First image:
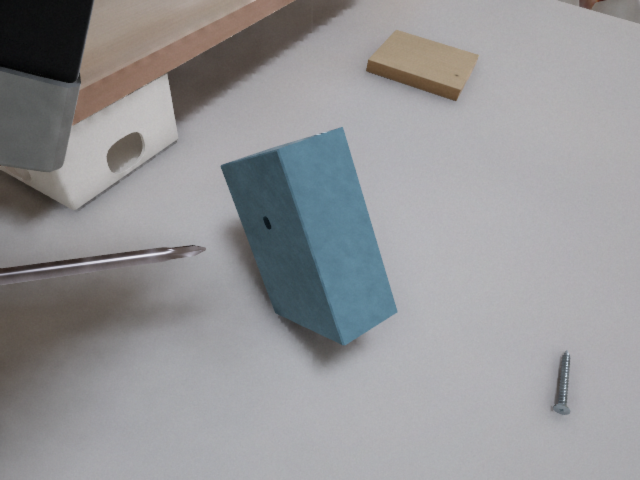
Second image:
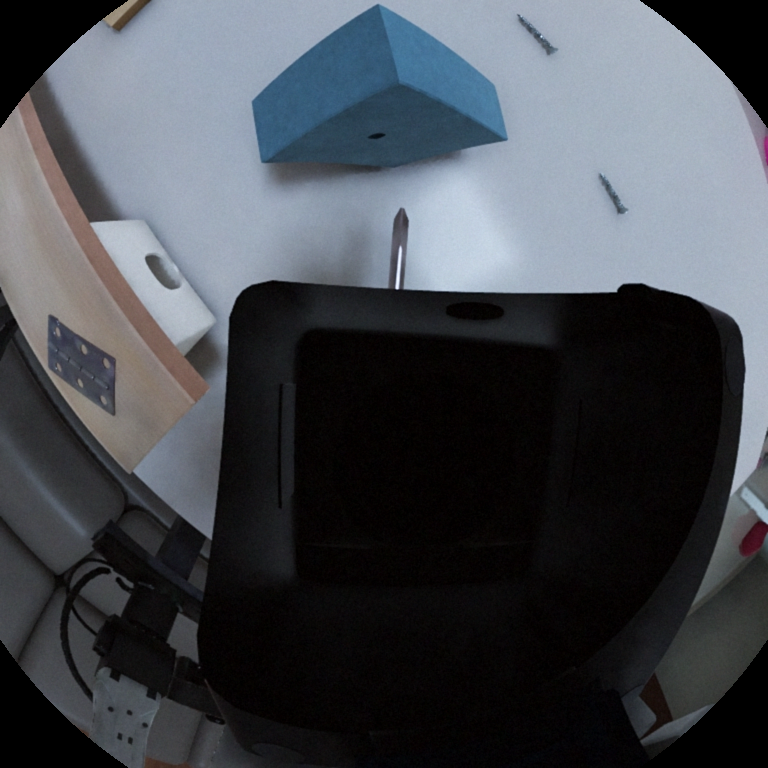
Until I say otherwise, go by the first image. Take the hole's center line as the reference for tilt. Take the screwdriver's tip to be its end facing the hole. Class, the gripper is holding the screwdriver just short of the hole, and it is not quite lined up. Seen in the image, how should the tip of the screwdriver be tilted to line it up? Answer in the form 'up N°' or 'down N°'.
up 15°
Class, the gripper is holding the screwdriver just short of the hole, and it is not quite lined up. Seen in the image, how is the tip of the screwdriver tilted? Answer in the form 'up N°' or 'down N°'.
down 15°
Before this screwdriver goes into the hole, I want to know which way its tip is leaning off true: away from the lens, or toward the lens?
Toward the lens
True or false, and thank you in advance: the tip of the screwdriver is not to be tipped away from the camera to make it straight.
False
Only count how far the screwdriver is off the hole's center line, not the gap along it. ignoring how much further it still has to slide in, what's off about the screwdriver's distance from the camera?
it's too close
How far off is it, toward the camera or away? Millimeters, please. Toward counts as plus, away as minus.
+5.6 mm
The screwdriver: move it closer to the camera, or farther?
Farther
